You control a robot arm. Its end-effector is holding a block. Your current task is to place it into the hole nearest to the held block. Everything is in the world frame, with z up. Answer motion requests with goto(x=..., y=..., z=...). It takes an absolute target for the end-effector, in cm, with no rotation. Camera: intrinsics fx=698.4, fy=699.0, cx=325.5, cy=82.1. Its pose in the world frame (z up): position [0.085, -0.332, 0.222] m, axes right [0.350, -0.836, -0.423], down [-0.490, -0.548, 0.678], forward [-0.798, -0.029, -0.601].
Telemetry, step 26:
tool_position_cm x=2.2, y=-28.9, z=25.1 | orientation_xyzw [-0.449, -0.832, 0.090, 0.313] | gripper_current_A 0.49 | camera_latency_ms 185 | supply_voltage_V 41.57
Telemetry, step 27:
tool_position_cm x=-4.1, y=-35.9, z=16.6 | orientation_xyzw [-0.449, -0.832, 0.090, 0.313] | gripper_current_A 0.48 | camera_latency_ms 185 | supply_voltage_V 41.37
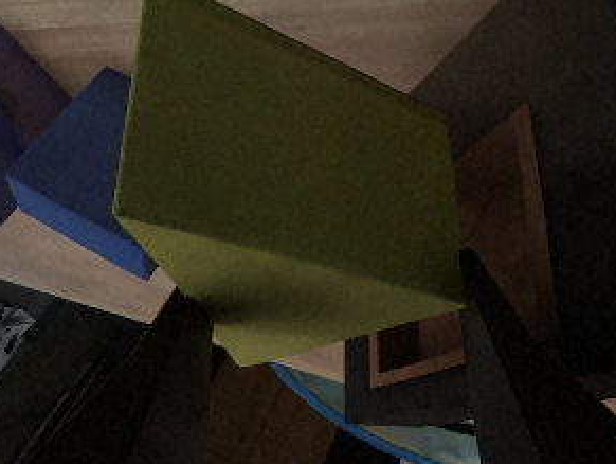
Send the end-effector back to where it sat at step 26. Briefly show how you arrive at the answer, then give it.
Now at x=-4.1, y=-35.9, z=16.6
Move by x=6.3, y=7.0, z=8.5
x: -4.1 + 6.3 = 2.2
y: -35.9 + 7.0 = -28.9
z: 16.6 + 8.5 = 25.1
So: goto(x=2.2, y=-28.9, z=25.1)
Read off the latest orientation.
[-0.449, -0.832, 0.090, 0.313]
